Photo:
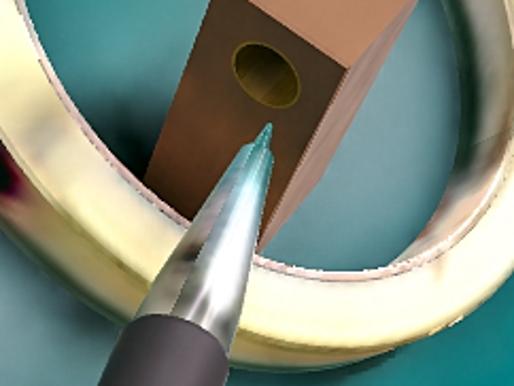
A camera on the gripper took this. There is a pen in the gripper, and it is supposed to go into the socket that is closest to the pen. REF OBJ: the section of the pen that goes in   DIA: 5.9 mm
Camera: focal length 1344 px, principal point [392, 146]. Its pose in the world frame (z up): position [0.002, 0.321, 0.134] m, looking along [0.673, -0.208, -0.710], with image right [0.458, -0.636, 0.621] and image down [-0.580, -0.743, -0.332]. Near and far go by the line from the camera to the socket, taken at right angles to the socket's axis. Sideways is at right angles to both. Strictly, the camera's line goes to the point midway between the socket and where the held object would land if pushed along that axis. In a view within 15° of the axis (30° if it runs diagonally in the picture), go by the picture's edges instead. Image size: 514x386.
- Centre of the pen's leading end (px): [269, 125]
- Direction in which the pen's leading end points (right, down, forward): [0.23, -0.71, 0.67]

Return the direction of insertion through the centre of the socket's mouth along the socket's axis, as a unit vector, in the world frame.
[1.00, 0.00, 0.00]

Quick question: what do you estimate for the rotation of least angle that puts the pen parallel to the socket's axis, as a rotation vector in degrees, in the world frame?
[0, -6, -14]
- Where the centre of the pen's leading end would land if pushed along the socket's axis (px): [308, 83]

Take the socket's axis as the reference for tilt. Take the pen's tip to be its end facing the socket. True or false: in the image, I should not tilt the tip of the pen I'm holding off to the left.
True

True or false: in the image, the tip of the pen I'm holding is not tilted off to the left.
False
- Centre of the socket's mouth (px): [266, 75]

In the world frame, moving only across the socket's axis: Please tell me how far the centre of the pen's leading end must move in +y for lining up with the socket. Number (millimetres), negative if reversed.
3.0

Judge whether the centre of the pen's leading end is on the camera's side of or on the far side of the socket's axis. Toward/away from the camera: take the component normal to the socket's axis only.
Camera's side

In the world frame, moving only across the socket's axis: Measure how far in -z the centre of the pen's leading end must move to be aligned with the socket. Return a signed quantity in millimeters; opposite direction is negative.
4.0
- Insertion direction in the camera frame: [0.46, -0.58, 0.67]
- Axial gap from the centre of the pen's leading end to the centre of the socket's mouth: 7.4 mm
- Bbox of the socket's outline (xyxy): [234, 43, 298, 105]
